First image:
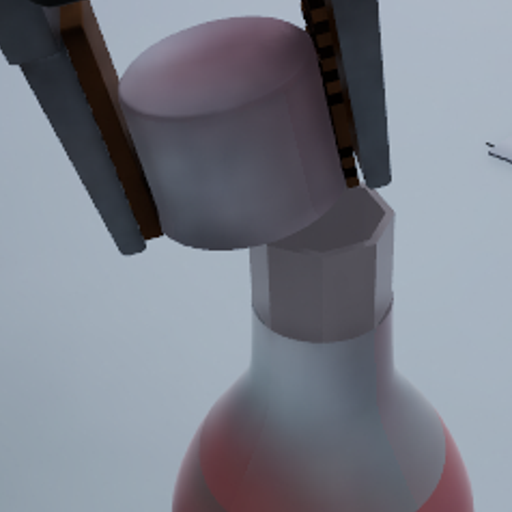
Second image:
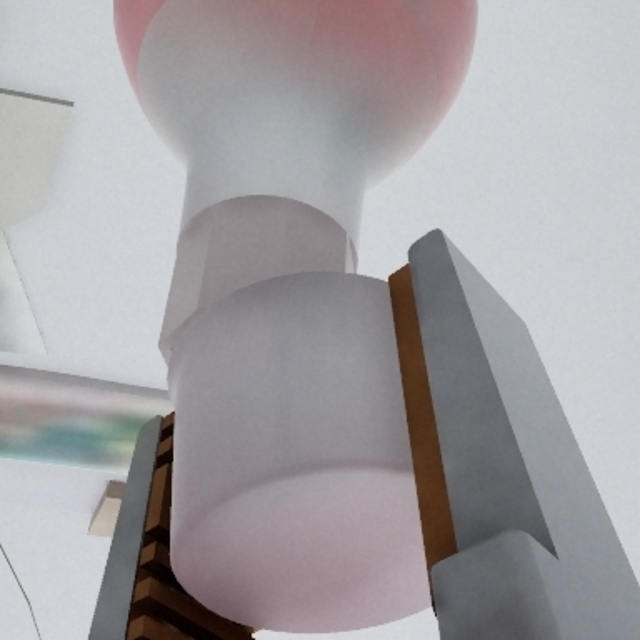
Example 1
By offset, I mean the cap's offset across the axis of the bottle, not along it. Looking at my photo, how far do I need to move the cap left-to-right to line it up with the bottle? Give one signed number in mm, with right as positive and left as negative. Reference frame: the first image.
+11 mm

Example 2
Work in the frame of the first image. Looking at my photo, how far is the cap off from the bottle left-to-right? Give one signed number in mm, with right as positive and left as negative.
-11 mm

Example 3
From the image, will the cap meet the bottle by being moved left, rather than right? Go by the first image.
No

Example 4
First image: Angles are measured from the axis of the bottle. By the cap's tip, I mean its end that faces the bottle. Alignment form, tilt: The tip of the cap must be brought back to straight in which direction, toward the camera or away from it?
The tip must be brought back 1.7° toward the camera.

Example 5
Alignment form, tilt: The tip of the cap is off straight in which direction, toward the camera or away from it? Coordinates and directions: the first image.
The tip is off straight by 1.7° away from the camera.

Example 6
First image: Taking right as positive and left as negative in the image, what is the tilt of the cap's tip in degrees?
10.6°

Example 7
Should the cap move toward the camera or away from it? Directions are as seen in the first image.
away

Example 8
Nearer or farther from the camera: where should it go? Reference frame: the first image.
farther
